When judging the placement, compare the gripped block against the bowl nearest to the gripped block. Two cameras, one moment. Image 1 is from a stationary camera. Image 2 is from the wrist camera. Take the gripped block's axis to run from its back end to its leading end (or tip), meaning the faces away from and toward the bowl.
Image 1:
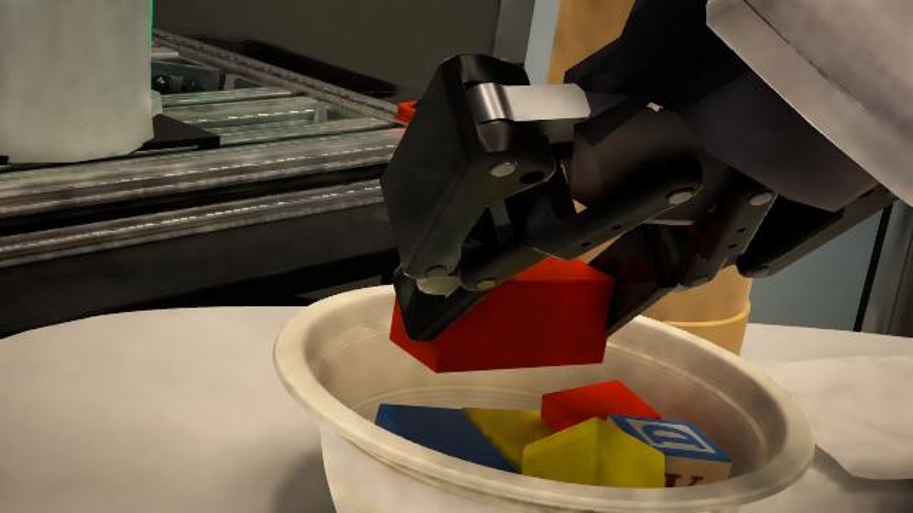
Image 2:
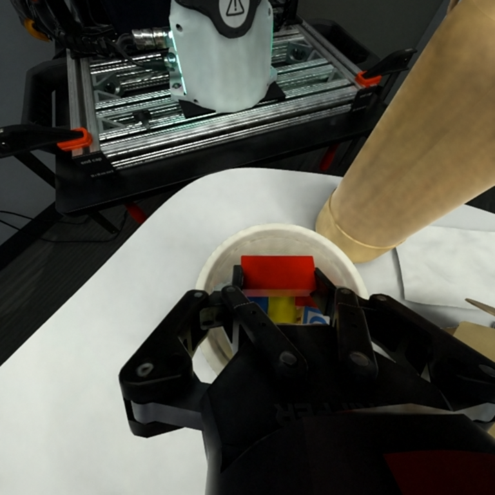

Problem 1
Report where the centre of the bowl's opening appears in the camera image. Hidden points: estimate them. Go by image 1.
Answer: (545, 374)

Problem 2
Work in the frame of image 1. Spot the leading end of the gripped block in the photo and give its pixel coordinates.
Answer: (496, 352)

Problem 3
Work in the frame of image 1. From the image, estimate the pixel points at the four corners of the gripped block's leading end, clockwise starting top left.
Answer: (387, 340), (551, 332), (603, 364), (435, 374)

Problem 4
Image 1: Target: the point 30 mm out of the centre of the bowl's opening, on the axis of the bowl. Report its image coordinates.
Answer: (563, 277)

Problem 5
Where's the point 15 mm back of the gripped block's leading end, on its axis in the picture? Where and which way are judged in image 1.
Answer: (505, 304)

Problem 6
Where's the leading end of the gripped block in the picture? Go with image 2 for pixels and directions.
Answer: (273, 281)

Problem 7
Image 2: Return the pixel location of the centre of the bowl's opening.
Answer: (282, 299)

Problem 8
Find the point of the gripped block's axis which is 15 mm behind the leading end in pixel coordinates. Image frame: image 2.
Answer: (276, 276)

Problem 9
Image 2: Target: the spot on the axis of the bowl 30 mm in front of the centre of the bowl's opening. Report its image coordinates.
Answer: (289, 291)

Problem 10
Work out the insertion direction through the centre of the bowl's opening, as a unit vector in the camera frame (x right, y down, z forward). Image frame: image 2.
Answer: [-0.02, 0.41, 0.91]

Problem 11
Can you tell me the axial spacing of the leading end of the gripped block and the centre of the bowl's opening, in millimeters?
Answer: 1.0 mm

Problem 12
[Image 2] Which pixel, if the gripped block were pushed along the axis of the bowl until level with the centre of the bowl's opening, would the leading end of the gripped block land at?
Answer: (273, 281)

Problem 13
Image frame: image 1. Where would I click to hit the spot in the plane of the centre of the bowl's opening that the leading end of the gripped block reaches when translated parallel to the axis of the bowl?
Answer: (496, 355)

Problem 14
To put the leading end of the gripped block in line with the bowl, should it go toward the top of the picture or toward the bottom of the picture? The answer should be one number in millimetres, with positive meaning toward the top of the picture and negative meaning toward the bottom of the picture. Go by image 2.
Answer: -15.4

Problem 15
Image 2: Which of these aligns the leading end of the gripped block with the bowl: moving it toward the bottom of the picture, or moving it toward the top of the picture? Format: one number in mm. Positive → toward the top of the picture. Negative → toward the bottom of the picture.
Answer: -15.4

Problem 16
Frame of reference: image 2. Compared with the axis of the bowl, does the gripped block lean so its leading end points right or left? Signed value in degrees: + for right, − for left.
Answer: -1

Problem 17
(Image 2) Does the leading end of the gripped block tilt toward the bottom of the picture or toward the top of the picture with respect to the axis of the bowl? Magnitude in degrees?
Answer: down, 2 degrees

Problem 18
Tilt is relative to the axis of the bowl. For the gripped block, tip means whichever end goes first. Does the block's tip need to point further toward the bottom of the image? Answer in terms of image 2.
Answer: No

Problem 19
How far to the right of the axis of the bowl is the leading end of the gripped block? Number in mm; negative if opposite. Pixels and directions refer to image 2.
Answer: -7.2

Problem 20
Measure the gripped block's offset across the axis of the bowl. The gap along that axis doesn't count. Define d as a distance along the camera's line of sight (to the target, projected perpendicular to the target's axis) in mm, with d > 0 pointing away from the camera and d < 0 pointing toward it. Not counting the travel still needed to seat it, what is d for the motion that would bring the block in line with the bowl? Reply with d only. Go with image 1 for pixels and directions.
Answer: -8.1

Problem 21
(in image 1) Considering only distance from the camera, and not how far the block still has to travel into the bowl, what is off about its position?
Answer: It is too far from the camera

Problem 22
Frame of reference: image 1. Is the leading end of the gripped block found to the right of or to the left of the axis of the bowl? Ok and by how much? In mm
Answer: left, 15.0 mm

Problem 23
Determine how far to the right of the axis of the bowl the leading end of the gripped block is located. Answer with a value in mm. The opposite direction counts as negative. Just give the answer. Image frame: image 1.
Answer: -15.0
